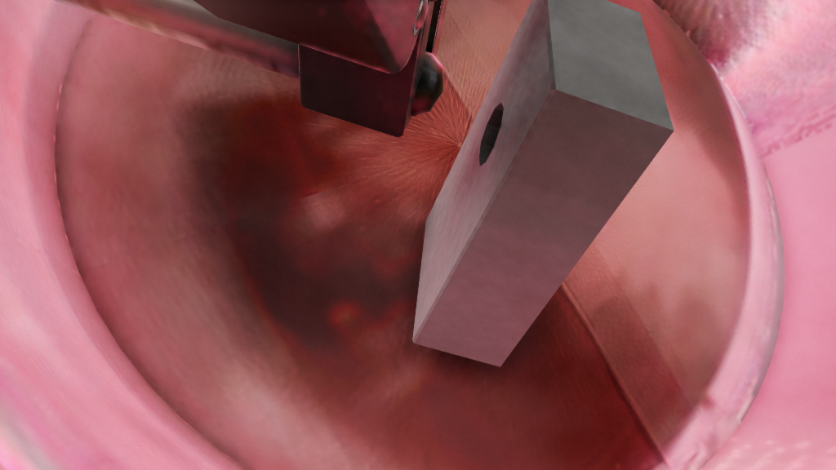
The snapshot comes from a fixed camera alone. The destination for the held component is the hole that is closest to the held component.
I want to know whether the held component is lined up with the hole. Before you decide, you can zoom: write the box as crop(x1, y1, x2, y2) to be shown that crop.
crop(240, 0, 650, 410)
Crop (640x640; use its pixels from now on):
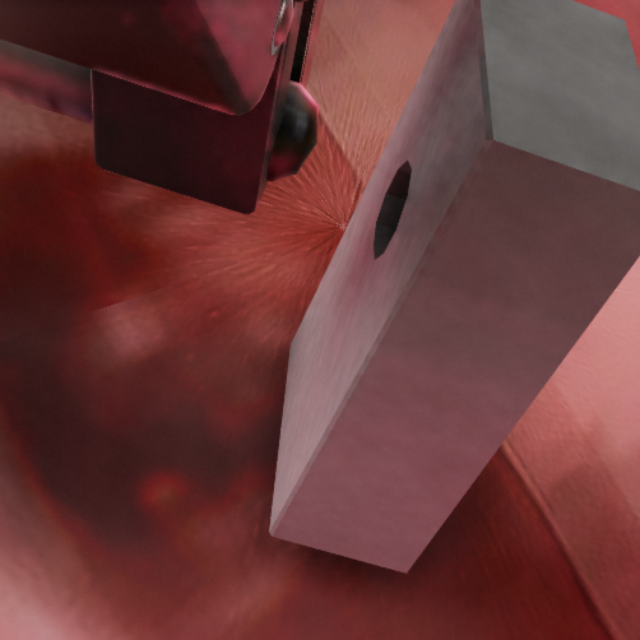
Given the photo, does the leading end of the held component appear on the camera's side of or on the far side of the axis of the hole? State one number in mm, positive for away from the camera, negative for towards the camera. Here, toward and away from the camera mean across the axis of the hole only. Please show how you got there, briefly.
Leading end at (316, 142), hole at (391, 210)
Gap along the axis ≈ 13.4 mm
Pushed straight in, it lands at (413, 175)
Its miss has a component of 9.9 px towards the camera
Scale that way ≈ 1.64 px/mm
Offset = 9.9 / 1.64 = 6.0 mm
Final answer: -6.0
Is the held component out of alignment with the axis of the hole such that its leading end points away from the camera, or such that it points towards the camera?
towards
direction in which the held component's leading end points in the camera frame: [0.95, 0.32, -0.06]
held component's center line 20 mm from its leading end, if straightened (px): (167, 92)
